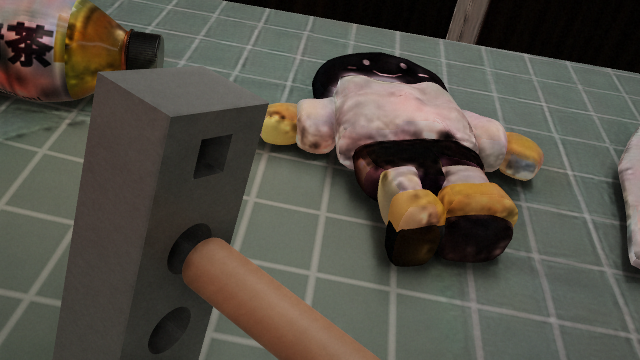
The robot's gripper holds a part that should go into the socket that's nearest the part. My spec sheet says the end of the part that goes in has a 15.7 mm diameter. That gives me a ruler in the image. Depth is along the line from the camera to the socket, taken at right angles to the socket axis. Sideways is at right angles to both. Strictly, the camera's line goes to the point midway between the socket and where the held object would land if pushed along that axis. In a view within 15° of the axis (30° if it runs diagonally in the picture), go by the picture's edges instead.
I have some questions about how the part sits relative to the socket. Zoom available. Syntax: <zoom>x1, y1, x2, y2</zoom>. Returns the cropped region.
<zoom>130, 160, 330, 360</zoom>
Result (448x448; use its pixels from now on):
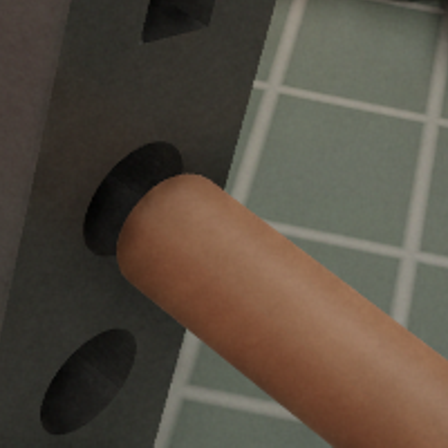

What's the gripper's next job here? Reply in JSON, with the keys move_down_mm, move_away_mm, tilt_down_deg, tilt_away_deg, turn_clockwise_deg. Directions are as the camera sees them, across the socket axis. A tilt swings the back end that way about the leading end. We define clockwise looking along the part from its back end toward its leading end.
{"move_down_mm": -0.4, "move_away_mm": -1.6, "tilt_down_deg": -2, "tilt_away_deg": -5, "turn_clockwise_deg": 0}
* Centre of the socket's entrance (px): [134, 199]
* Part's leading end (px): [150, 215]
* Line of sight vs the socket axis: 58°
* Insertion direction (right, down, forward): [-0.77, -0.45, 0.44]
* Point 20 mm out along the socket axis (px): [250, 284]
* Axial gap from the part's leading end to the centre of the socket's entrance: 2.3 mm
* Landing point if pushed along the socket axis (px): [138, 206]
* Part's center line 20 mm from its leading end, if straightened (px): [267, 300]
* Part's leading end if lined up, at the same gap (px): [147, 208]
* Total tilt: 5°
